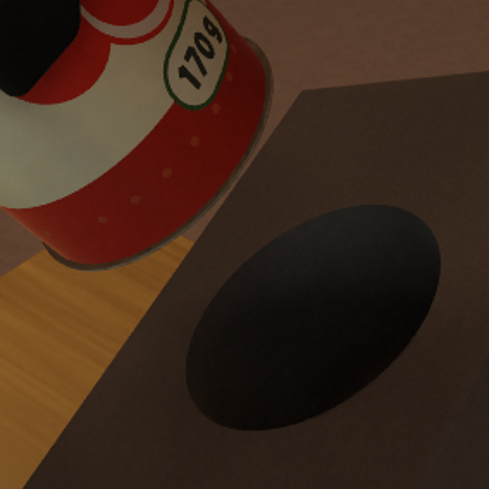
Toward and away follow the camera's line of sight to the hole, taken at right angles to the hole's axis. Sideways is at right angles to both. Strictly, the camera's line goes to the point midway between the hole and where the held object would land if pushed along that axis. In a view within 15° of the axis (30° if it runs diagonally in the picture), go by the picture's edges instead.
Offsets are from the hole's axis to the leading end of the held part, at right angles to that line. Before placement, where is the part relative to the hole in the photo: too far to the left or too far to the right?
It's too far to the left.

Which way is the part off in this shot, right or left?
It's off to the left.

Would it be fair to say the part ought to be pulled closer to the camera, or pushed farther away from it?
pulled

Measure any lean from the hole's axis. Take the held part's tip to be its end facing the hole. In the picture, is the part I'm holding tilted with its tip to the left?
No

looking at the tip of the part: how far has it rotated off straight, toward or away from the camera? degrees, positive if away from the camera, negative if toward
+7°

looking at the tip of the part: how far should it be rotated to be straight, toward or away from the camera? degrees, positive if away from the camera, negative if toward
-7°

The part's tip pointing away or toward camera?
away
